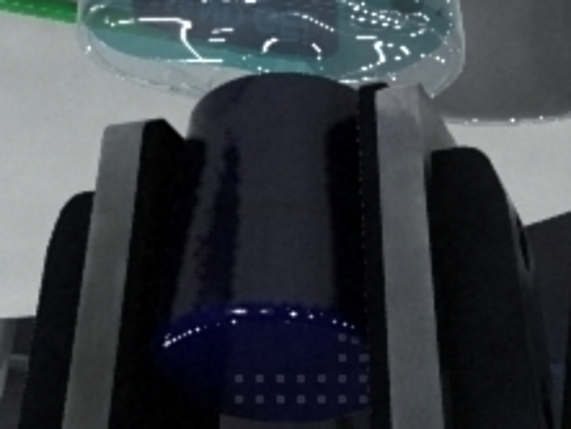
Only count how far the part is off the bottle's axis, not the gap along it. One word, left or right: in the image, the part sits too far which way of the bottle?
right
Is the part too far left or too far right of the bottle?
right
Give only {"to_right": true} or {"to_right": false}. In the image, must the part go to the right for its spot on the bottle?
{"to_right": false}
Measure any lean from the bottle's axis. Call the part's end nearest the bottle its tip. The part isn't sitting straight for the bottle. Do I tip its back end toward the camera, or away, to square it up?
Away
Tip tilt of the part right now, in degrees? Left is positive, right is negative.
-4°
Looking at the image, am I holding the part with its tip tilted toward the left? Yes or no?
No
